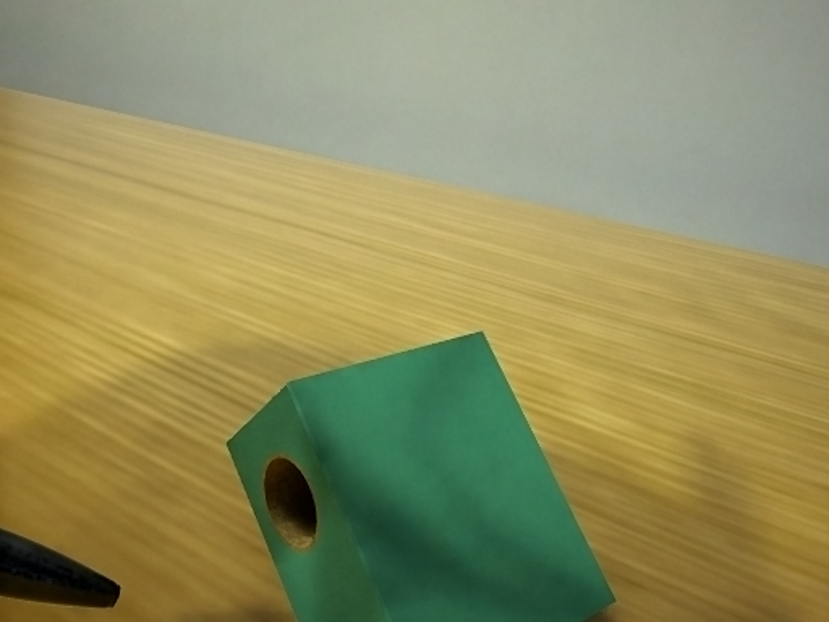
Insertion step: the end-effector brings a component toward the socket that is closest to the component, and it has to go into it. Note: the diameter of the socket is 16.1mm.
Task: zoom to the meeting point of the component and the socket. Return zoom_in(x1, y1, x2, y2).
zoom_in(0, 132, 490, 622)
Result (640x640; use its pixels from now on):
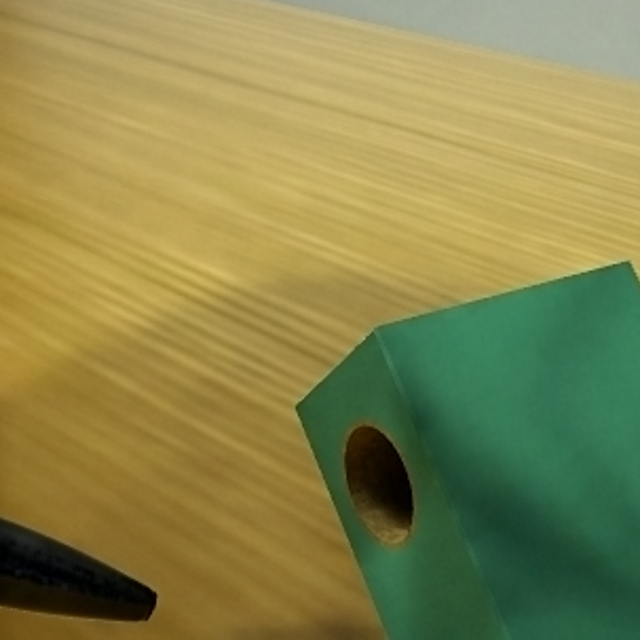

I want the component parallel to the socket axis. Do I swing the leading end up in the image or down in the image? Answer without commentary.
up

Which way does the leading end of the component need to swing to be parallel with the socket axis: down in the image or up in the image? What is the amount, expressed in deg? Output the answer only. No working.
36° up

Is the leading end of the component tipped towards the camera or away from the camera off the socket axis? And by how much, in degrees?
2° towards
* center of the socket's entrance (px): [377, 484]
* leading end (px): [154, 608]
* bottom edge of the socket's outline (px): [397, 542]
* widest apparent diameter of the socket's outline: 122 px
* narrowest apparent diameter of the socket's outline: 60 px
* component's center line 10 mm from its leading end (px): [69, 583]
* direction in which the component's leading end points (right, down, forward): [0.82, 0.40, 0.40]
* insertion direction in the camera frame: [0.75, -0.17, 0.64]
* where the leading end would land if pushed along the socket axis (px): [391, 517]
